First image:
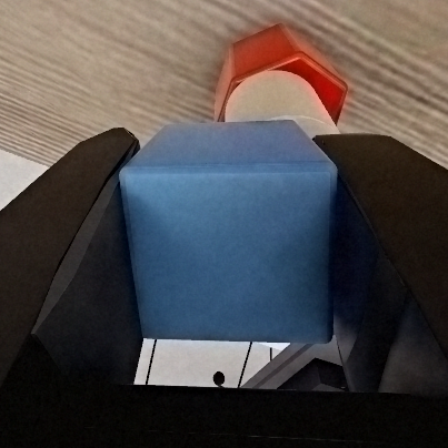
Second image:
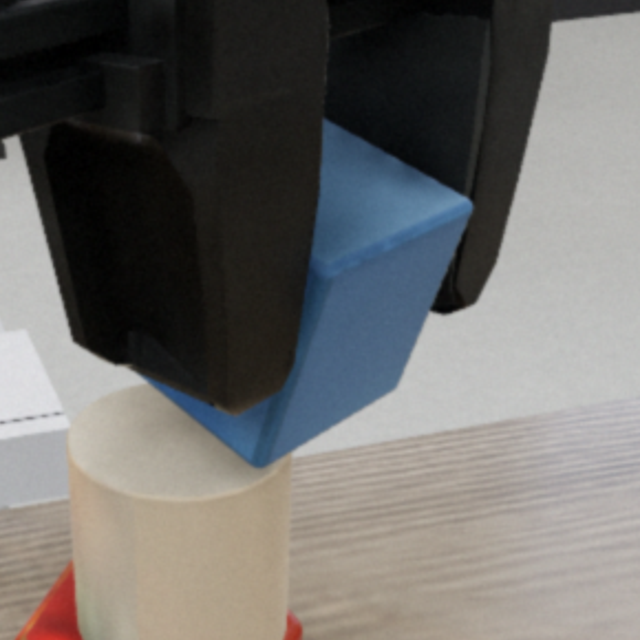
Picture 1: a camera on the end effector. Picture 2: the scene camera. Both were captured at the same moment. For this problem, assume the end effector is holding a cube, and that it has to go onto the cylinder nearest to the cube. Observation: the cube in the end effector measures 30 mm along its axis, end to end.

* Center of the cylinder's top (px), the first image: (286, 170)
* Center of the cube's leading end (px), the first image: (230, 182)
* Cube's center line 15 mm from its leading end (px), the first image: (229, 212)
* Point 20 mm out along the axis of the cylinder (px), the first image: (304, 236)
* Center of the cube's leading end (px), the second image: (249, 368)
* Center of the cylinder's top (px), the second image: (177, 432)
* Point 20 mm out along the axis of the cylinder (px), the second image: (175, 290)
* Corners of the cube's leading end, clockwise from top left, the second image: (97, 346), (241, 280), (399, 390), (258, 477)
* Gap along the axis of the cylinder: 4.3 mm
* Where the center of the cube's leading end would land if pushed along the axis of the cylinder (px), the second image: (248, 396)
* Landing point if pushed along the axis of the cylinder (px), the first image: (230, 170)

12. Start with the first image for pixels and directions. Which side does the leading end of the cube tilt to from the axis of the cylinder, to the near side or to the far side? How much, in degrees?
17° to the far side

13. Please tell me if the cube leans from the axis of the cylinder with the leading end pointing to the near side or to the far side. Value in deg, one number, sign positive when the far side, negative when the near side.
17

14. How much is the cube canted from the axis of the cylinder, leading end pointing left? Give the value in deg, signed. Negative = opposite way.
1
